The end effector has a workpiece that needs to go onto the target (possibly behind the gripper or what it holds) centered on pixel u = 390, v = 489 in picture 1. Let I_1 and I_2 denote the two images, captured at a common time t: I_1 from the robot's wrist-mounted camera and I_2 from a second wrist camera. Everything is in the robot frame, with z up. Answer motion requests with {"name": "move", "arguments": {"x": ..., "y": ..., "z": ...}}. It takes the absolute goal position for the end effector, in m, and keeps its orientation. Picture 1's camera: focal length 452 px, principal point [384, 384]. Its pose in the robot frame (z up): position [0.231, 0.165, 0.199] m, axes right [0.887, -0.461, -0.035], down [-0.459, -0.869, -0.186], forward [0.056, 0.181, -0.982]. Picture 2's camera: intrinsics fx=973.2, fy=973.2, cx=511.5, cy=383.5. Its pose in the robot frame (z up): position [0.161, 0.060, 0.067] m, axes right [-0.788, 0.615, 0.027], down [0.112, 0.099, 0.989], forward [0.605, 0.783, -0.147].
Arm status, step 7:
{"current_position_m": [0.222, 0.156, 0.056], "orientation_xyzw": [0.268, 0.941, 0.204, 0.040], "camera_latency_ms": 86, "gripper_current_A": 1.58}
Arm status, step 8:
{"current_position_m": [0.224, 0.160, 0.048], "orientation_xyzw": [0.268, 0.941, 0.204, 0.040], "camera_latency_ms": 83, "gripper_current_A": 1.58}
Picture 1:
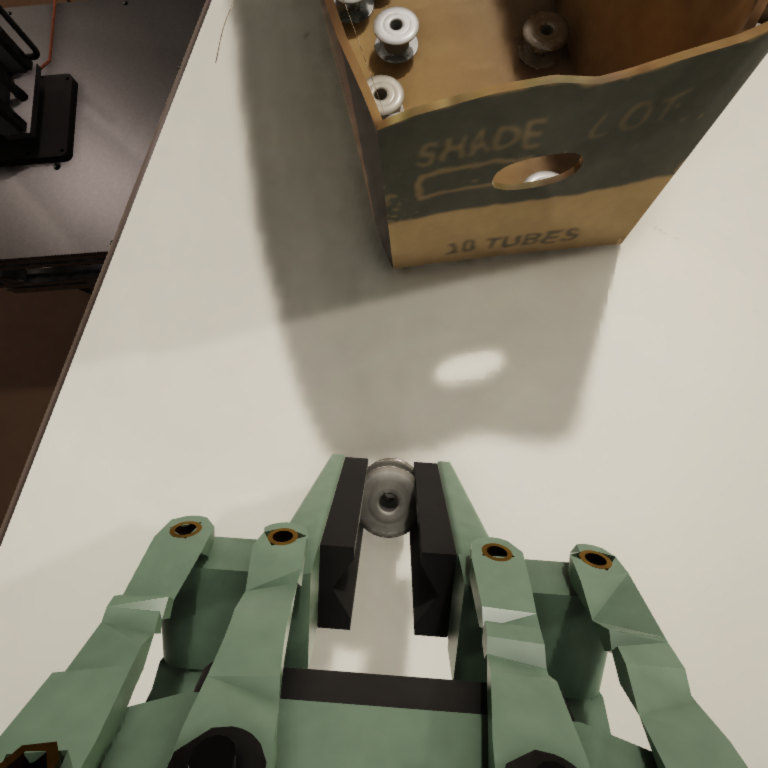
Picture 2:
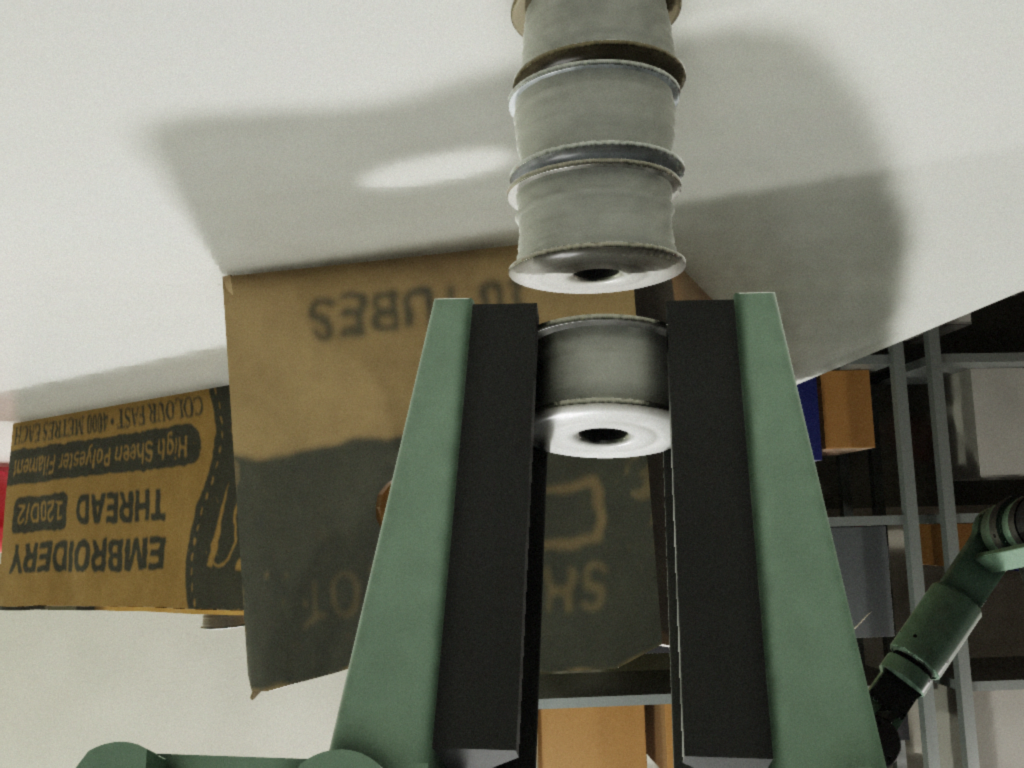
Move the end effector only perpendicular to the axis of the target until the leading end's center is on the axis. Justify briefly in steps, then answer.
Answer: Now at [0.224, 0.160, 0.048]
Move by [0.001, 0.000, 0.000]
x: 0.224 + 0.001 = 0.225
y: 0.160 + 0.000 = 0.160
z: 0.048 + 0.000 = 0.048
Answer: {"name": "move", "arguments": {"x": 0.225, "y": 0.160, "z": 0.048}}
